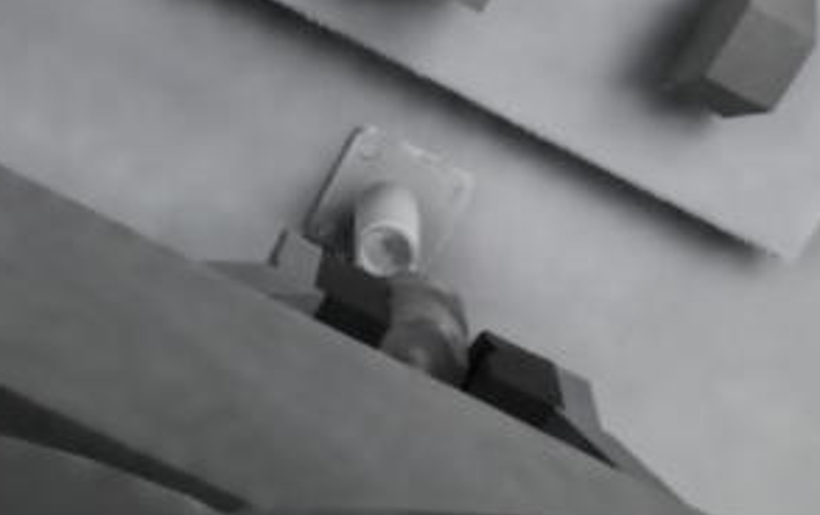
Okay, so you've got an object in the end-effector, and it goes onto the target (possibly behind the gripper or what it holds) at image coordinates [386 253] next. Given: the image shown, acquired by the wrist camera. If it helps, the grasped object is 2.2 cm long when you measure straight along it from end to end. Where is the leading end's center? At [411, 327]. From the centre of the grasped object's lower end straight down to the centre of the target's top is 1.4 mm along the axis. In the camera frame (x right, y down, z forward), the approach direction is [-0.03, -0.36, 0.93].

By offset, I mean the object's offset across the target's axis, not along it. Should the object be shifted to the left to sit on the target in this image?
Yes
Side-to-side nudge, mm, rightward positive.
-3.3 mm
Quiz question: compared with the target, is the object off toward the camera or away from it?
Away from it
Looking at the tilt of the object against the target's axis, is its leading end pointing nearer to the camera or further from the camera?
Further
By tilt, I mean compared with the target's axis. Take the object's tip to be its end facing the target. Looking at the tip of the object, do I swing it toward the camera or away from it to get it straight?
Toward
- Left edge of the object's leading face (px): [353, 326]
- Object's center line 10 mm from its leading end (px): [410, 355]
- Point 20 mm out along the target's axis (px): [383, 321]
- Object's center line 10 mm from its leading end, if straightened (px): [411, 363]
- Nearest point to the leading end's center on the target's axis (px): [385, 258]
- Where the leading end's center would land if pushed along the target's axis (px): [411, 322]
